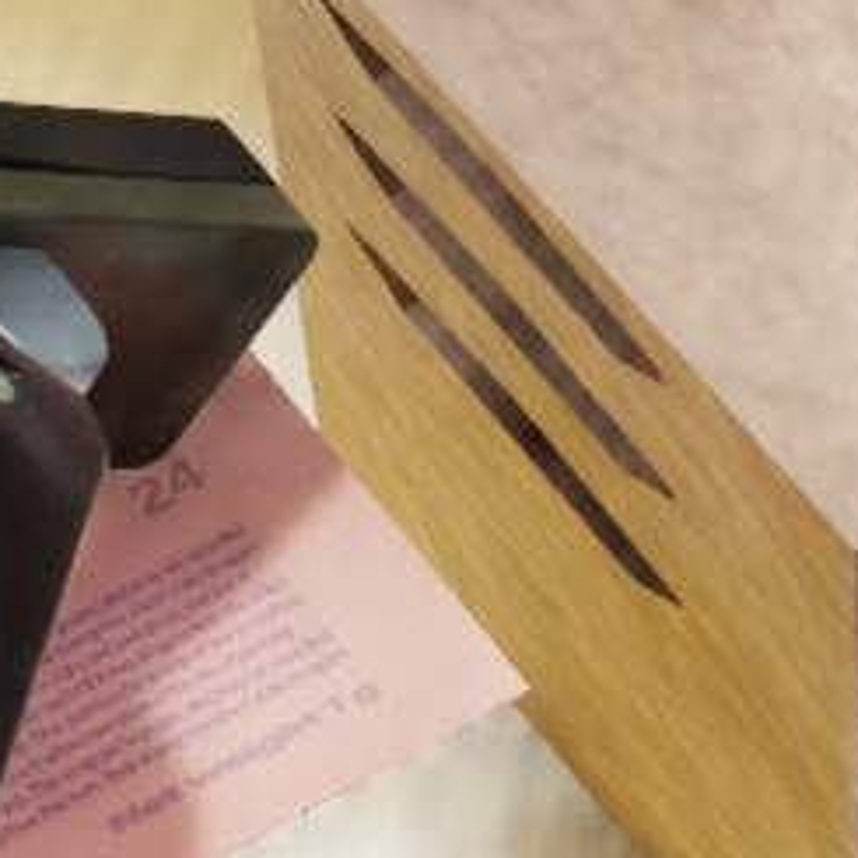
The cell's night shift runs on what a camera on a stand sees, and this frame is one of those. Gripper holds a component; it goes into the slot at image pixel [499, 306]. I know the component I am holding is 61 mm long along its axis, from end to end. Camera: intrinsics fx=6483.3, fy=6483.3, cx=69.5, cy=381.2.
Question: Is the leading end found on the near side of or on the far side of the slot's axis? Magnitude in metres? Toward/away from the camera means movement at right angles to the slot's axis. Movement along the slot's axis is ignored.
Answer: Near side, 0.0007 m

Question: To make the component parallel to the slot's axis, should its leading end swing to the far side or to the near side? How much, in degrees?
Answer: Near side, 5°

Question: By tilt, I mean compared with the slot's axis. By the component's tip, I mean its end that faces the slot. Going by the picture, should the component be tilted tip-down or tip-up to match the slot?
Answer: tip-up

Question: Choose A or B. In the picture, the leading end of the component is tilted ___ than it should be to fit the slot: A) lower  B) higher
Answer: A

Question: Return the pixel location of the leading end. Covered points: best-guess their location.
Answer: (375, 498)

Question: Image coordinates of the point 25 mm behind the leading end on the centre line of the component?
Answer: (52, 677)

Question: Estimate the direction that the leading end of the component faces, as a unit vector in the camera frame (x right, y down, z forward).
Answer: [0.84, -0.45, 0.29]

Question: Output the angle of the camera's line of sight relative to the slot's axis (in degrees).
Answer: 74°

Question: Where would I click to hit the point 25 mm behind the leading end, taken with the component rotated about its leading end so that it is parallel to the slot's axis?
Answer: (59, 701)

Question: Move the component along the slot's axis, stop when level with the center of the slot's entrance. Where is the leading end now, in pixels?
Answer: (553, 383)
